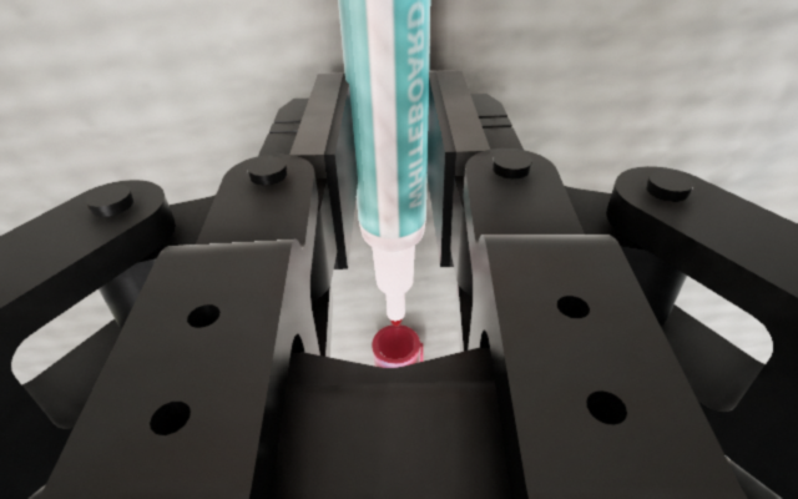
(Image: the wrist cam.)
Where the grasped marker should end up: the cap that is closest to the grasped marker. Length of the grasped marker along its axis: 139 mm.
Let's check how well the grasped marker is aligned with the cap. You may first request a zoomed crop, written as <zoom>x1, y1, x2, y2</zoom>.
<zoom>290, 240, 460, 410</zoom>
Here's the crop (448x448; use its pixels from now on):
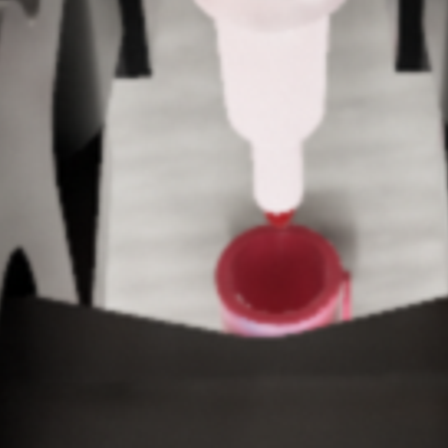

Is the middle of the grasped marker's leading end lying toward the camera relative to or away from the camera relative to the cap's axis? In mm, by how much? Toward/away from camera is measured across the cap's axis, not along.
Toward, 2 mm

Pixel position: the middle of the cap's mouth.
(278, 271)

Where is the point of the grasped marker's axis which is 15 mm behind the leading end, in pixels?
(276, 133)

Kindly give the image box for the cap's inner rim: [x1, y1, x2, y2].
[231, 233, 326, 311]

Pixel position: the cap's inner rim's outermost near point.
(280, 311)

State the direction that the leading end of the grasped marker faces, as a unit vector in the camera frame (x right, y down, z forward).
[0.02, 0.73, 0.69]

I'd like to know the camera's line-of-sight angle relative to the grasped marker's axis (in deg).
38 deg

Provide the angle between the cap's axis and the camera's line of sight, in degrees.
36 deg

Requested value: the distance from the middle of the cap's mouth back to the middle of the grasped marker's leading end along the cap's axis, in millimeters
12 mm

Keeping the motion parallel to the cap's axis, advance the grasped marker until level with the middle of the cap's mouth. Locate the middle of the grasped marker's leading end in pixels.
(282, 282)

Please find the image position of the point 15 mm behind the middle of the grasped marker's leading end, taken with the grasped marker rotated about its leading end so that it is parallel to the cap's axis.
(275, 133)

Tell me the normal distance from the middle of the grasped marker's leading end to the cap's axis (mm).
2 mm
